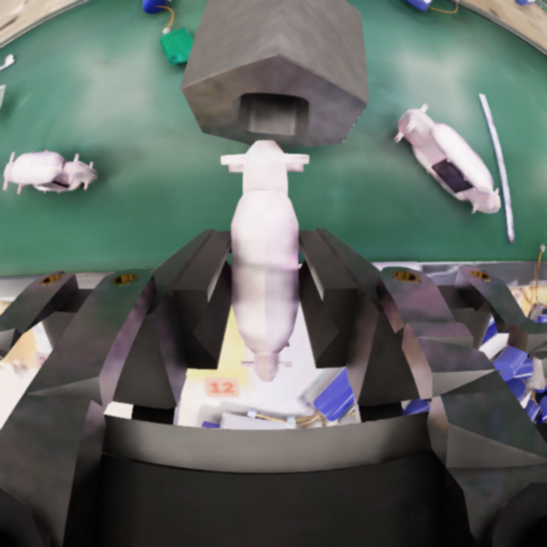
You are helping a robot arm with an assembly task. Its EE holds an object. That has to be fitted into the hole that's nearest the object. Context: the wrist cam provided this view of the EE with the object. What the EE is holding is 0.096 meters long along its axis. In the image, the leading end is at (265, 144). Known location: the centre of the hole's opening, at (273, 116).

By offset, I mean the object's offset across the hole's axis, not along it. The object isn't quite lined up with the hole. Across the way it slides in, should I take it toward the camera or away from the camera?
away
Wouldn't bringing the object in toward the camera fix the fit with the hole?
No
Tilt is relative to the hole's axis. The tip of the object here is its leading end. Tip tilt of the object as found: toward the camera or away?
As found, the tip is tilted 9° toward the camera.
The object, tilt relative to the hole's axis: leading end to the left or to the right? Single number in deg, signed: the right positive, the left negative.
-5
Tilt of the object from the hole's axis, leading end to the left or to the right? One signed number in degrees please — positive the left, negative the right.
5
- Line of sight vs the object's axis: 75°
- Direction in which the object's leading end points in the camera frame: [0.00, -0.98, -0.21]
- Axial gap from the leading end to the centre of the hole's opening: 15 mm
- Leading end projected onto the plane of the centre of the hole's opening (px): (268, 111)
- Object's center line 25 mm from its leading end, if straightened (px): (259, 207)
